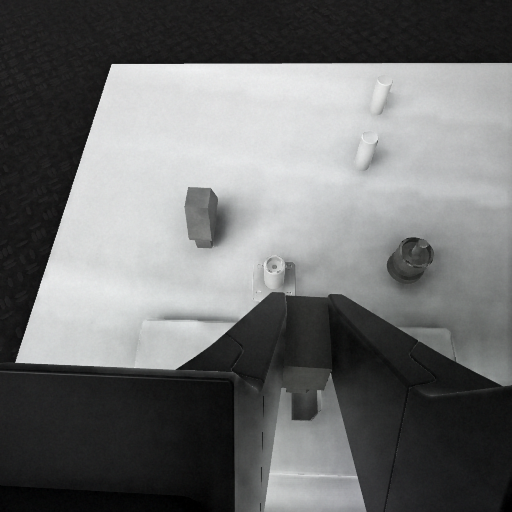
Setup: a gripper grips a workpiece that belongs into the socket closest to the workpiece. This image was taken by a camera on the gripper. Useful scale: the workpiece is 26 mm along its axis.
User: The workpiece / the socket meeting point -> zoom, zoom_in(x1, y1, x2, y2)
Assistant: zoom_in(240, 310, 400, 470)
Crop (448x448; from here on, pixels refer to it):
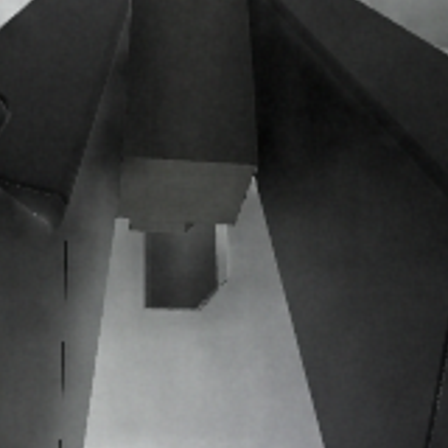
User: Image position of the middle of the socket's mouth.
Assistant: (185, 228)
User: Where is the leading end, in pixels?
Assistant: (166, 160)
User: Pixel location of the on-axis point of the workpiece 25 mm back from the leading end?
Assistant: (186, 61)
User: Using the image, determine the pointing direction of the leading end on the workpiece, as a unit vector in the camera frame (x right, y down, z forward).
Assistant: [0.01, 0.62, 0.79]
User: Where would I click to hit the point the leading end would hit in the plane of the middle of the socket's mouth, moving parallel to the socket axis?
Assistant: (158, 182)
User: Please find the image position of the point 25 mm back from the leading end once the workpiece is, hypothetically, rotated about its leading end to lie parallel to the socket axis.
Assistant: (185, 110)
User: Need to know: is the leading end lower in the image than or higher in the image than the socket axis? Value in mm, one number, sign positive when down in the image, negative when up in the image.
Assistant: -6
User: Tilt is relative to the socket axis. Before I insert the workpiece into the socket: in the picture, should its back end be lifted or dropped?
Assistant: Dropped
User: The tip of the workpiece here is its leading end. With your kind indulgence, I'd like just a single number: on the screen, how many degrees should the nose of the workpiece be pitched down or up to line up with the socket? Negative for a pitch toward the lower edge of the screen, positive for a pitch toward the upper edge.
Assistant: +11°
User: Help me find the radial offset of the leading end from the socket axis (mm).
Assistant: 6 mm
